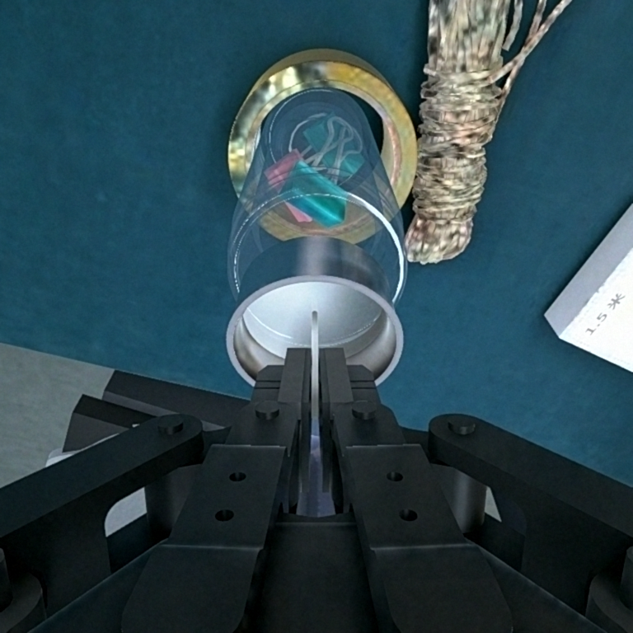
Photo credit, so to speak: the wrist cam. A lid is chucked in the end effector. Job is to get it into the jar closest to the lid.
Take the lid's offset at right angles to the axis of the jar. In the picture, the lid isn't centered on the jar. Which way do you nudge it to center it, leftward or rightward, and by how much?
Rightward, 1.0 mm

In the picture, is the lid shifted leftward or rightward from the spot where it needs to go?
It's shifted leftward.

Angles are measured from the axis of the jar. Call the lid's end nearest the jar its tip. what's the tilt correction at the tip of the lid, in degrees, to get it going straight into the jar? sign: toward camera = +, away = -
-11°
